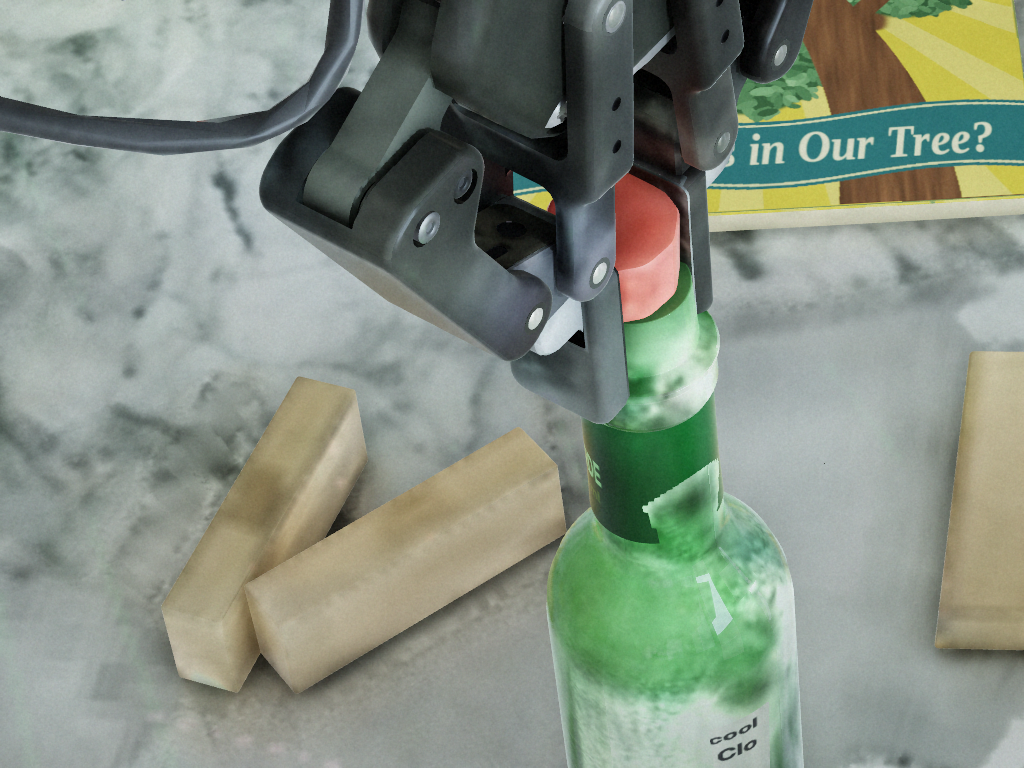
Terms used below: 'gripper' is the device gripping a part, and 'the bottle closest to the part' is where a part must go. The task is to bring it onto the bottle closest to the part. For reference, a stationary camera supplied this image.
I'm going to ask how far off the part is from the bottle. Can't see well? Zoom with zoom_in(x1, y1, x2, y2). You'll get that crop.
zoom_in(490, 140, 760, 410)
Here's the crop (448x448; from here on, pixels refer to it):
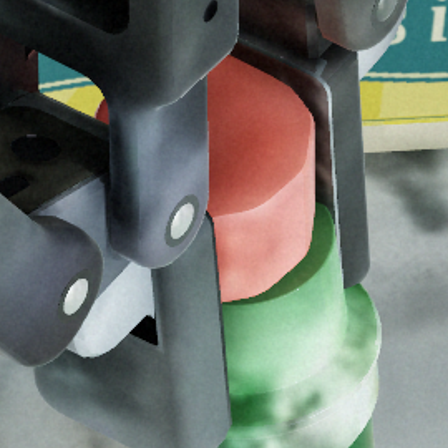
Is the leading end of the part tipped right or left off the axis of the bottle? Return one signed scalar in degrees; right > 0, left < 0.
-4
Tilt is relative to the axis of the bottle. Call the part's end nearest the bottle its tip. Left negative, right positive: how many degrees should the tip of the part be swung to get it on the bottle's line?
4°
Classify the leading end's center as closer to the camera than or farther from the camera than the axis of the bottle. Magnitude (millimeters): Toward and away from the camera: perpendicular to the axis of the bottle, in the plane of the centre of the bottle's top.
0.5 mm farther
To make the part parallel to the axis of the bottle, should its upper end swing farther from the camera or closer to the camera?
Farther
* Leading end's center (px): (203, 221)
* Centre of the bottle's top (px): (239, 237)
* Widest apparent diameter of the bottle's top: 192 px
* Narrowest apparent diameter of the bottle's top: 136 px
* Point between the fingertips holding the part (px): (202, 340)
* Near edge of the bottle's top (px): (246, 306)
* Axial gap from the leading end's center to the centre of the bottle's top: 2.4 mm
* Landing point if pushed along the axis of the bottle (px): (205, 237)
